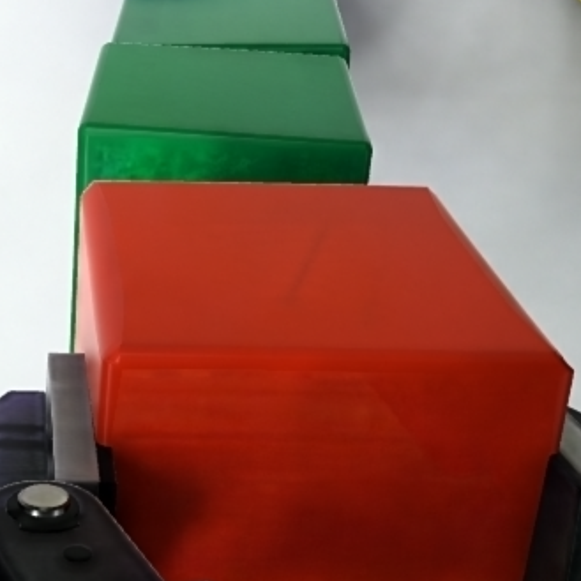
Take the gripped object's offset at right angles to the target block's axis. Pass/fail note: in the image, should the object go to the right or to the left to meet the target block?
To the left
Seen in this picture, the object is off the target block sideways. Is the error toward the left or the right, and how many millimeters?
Toward the right, 4.8 mm
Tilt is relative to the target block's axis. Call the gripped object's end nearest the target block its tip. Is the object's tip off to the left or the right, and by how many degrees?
The left, 8.1°
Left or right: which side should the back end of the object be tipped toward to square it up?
Left
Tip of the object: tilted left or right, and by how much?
Left by 8.1°
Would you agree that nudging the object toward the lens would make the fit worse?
Yes
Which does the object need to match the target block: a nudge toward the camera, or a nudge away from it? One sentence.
It needs a nudge away from the camera.
